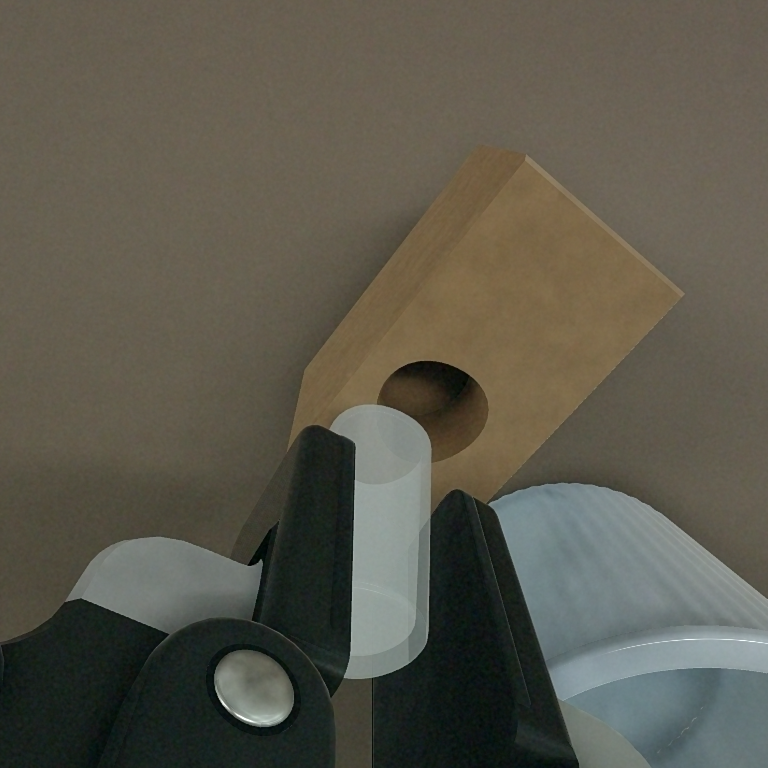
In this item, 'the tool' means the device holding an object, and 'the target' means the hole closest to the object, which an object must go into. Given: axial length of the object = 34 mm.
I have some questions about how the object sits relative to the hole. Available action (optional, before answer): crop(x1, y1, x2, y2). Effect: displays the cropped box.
crop(150, 230, 560, 640)
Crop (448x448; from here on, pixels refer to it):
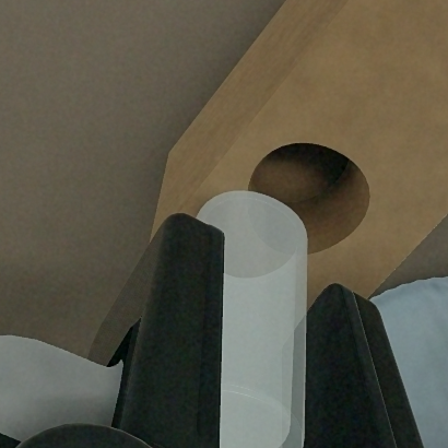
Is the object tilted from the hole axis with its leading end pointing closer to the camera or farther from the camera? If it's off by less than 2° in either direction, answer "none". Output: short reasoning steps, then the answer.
Leading end at (248,238)
30 mm back along its center line: (230,408)
If it were straight, that would be at (256,382)
The difference has a component of 24.1 px farther from the camera
At about 8.04 px/mm, that's 24.1 / 8.04 = 3.0 mm
Its tail end leans asin(3.0 / 30) = 6° that way, so its leading end points closer to the camera
Answer: closer
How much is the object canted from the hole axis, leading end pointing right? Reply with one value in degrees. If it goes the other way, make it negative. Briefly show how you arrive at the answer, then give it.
Leading end at (248,238)
30 mm back along its center line: (230,408)
If it were straight, that would be at (256,382)
The difference has a component of 31.0 px left
At about 9.99 px/mm, that's 31.0 / 9.99 = 3.1 mm
Its tail end leans asin(3.1 / 30) = 6° that way, so its leading end points right
Answer: 6
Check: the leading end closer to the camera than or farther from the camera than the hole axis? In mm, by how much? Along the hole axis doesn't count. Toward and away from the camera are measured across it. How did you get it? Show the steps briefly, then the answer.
Leading end at (248,238), hole at (306,200)
Gap along the axis ≈ 4.3 mm
Pushed straight in, it lands at (247,224)
Its miss has a component of 15.6 px farther from the camera
Scale that way ≈ 6.27 px/mm
Offset = 15.6 / 6.27 = 2.5 mm
Answer: 2.5 mm farther
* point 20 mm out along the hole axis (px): (324,273)
